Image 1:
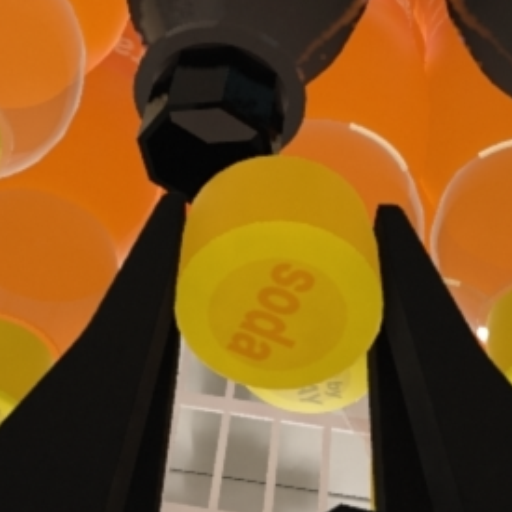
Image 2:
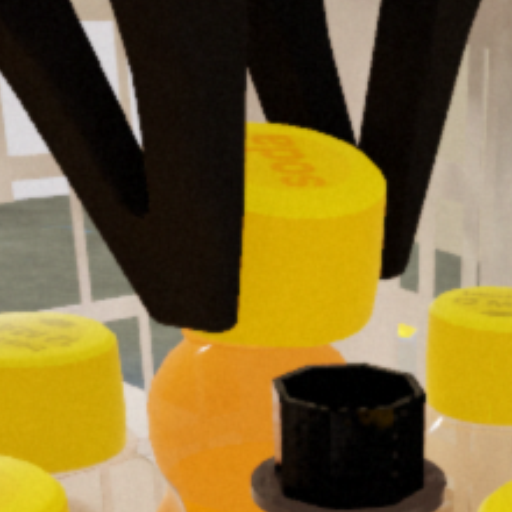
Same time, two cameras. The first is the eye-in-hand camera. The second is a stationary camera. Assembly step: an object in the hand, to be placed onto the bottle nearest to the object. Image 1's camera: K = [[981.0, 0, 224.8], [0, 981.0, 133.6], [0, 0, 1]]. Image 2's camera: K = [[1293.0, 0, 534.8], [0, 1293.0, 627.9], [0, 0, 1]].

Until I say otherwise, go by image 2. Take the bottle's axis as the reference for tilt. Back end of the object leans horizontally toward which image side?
Right
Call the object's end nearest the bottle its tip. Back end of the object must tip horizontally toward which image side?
Left
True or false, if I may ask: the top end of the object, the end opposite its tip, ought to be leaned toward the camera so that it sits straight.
False
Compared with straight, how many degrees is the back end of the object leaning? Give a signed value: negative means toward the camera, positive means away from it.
-12°
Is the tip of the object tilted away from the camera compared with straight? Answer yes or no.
yes
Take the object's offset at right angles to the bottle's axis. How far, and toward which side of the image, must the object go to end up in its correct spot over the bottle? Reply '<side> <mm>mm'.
right 10.4mm
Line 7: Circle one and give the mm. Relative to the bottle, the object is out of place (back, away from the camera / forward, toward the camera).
Forward, toward the camera, 7.6 mm
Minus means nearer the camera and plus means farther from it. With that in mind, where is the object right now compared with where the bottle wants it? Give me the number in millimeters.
-7.6 mm
